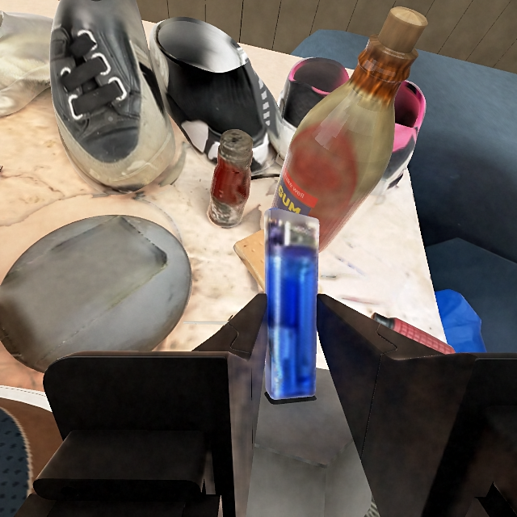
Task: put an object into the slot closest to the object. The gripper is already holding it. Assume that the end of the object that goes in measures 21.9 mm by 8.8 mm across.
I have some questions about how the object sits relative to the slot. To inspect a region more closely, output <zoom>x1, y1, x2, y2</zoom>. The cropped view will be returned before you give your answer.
<zoom>150, 250, 380, 480</zoom>
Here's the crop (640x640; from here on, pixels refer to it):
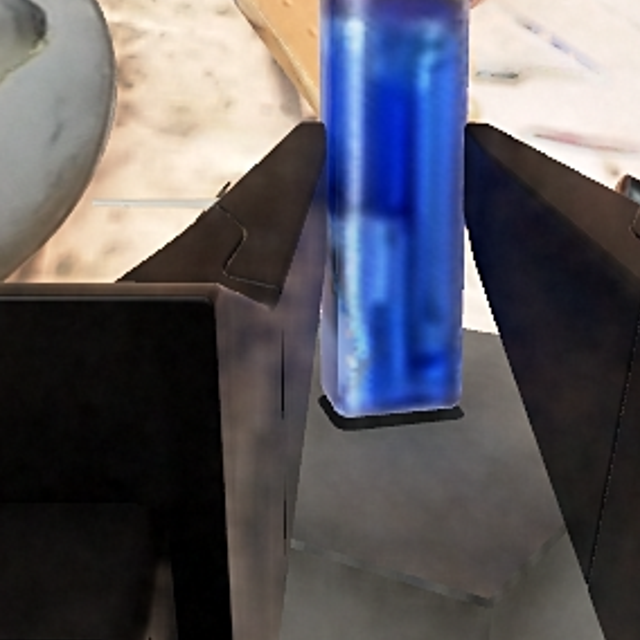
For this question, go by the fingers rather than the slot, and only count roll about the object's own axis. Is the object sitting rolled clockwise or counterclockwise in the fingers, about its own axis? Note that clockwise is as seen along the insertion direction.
counterclockwise
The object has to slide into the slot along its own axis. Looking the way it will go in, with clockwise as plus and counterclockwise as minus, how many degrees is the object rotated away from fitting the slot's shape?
+2°
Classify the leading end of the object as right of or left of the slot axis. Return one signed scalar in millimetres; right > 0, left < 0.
0.0
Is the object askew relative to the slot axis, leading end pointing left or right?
right
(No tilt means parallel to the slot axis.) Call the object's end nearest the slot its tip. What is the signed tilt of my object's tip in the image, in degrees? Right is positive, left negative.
2°
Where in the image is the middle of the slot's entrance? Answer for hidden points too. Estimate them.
(390, 406)
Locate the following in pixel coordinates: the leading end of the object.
(390, 401)
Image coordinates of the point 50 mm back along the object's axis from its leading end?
(392, 95)
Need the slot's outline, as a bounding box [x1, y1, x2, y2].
[317, 385, 464, 430]
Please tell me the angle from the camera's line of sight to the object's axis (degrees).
58°
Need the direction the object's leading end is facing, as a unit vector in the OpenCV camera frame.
[0.00, 1.00, 0.07]
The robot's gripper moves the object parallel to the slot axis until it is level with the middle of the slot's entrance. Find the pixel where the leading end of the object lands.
(390, 408)
